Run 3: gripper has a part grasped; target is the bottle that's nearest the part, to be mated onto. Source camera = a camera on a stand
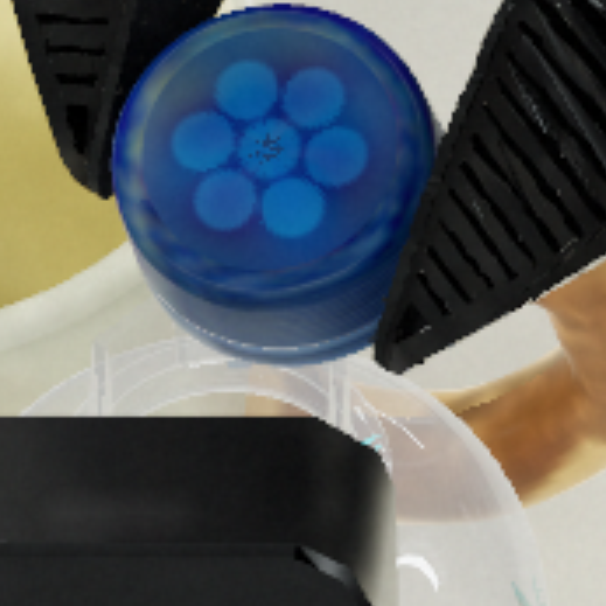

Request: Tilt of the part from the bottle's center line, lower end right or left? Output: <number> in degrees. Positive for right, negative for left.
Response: 8
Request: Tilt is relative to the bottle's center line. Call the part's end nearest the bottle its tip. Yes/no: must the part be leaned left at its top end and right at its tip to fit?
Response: no
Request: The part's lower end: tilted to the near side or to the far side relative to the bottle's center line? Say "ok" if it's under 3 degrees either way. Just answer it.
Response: Far side
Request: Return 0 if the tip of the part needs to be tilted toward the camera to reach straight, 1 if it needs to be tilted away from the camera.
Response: 0
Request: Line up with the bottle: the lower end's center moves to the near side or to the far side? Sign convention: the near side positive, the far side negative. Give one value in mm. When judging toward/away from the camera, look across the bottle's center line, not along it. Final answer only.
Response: 9.8
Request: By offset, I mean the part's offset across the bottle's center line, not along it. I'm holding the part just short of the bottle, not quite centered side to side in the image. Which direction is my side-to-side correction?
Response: Leftward.
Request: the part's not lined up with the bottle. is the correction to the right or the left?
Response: to the left
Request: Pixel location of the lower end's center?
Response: (297, 213)
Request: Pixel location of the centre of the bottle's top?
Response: (216, 385)
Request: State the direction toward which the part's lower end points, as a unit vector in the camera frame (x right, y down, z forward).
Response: [0.13, 0.31, 0.94]
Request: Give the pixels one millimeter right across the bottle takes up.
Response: 10.6
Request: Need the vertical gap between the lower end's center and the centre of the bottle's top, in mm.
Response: 13.0
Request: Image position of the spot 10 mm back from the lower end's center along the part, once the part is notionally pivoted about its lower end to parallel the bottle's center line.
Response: (293, 148)
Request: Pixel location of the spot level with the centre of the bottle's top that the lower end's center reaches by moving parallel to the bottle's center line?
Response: (303, 295)
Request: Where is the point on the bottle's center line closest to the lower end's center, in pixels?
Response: (210, 304)
